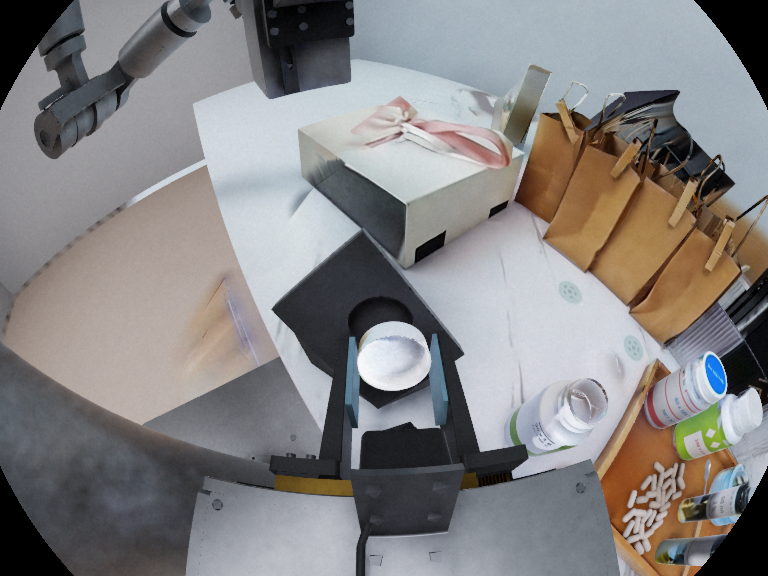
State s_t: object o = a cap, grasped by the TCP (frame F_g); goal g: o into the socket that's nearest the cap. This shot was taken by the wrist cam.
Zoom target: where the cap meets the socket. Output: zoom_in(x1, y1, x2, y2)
zoom_in(290, 270, 460, 440)
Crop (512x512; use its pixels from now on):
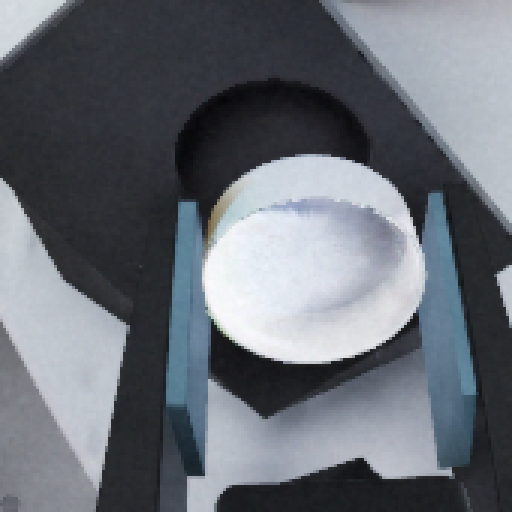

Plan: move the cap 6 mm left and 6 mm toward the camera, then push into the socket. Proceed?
No. Tilt the cap's back end 6° toward the camera, pivoting on its leading end. Then make that move, and slide it straight in.

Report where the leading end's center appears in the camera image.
[309, 238]

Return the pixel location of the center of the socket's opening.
[272, 174]

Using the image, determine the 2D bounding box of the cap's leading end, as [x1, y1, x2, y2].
[206, 153, 410, 312]

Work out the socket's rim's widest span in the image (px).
203 px

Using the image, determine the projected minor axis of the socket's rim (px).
178 px

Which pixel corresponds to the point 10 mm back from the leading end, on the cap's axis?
[312, 273]

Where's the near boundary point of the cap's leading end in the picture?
[305, 153]

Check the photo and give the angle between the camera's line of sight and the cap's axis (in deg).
39°

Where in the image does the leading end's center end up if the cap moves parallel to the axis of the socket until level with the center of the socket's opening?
[306, 199]
